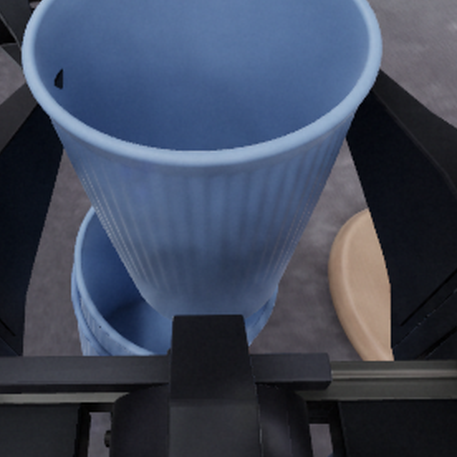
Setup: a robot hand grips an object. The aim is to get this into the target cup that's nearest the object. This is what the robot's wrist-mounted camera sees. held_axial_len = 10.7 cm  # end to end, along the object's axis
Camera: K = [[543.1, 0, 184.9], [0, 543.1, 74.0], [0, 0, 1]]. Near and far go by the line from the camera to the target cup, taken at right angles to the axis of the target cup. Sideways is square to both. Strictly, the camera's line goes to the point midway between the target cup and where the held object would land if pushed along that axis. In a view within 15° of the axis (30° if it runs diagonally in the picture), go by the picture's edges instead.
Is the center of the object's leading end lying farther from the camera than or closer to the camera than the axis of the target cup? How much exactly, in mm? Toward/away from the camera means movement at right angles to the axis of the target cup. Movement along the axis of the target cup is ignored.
closer, 5 mm
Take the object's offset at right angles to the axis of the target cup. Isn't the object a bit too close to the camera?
Yes
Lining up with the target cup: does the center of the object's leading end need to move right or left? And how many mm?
left, 9 mm
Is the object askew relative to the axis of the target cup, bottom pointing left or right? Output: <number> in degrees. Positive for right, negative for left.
13
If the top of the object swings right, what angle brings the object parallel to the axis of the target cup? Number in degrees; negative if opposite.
13
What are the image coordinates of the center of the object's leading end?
(206, 252)
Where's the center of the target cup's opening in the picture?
(179, 254)
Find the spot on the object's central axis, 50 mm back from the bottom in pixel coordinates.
(203, 169)
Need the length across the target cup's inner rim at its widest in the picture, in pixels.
197 px
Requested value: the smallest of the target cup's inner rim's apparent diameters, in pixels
177 px
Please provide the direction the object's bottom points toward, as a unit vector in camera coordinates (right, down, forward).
[0.04, 0.73, 0.68]
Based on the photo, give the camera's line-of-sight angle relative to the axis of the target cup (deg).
30°
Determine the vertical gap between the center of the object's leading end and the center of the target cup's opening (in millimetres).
18 mm
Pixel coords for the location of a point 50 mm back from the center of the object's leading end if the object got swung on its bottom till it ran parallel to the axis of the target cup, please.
(241, 173)
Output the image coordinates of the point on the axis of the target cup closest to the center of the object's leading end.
(188, 231)
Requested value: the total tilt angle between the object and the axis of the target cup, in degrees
13°
